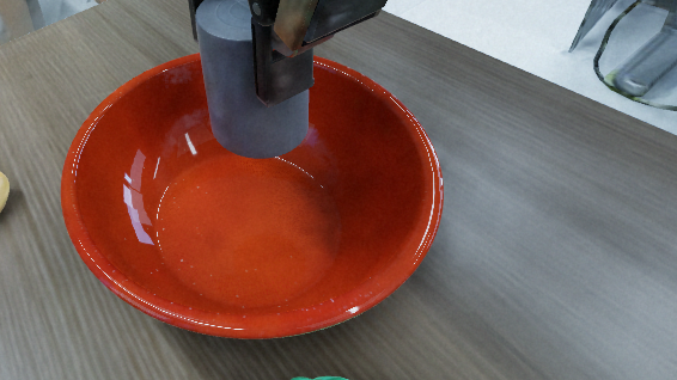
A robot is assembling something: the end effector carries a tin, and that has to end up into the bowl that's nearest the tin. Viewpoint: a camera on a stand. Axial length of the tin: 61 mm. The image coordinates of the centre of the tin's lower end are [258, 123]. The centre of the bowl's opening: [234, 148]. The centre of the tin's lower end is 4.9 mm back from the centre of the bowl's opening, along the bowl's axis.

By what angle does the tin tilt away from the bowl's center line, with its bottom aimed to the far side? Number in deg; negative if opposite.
0.0

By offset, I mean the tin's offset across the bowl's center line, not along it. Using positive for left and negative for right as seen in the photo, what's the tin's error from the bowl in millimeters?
-11.6 mm

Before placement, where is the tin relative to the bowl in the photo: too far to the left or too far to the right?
It's too far to the right.

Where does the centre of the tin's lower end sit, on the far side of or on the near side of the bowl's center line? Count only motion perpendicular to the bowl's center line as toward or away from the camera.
Far side

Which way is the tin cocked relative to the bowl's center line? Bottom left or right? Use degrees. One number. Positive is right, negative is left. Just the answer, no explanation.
-0.6

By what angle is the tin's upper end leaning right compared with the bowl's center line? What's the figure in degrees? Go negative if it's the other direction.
+0.6

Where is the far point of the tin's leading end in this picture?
[254, 93]

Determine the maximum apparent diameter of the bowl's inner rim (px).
354 px

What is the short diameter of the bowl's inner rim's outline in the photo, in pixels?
264 px

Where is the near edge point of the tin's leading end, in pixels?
[263, 159]

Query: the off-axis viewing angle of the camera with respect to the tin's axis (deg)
46.7°

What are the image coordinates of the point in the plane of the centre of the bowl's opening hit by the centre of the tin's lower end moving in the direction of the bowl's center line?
[259, 131]

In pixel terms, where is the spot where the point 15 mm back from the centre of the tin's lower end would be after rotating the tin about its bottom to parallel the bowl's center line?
[256, 98]
